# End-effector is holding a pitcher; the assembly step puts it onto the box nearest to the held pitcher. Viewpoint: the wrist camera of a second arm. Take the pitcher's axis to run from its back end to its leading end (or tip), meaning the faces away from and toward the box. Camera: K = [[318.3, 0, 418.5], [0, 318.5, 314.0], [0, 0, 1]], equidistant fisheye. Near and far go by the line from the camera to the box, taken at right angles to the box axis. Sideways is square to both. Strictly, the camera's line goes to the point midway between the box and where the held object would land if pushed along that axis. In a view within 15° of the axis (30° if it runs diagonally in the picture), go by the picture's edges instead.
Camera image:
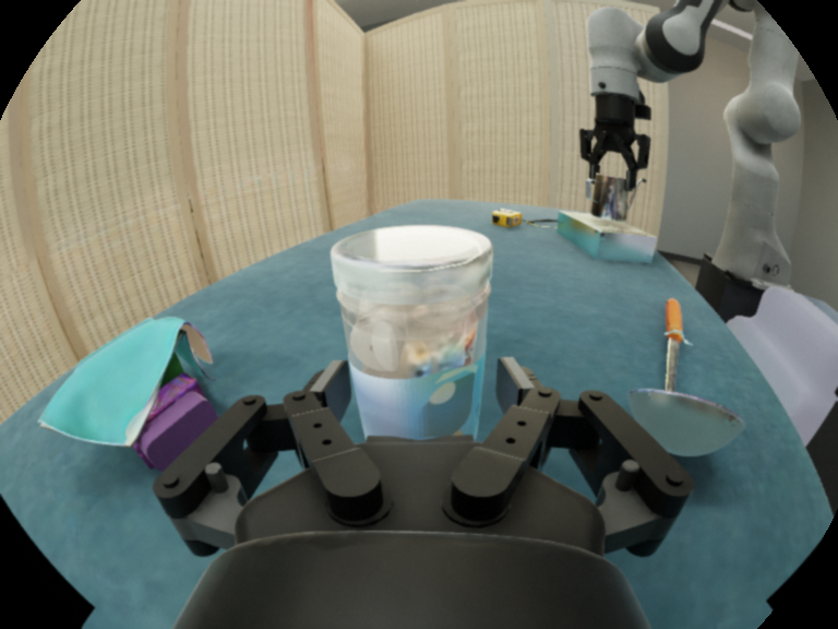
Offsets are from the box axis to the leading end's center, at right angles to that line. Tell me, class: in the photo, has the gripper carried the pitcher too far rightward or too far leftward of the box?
It has carried it too far rightward.

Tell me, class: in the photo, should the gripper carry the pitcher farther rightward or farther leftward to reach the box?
It should carry it farther leftward.

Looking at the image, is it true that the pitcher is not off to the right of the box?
No
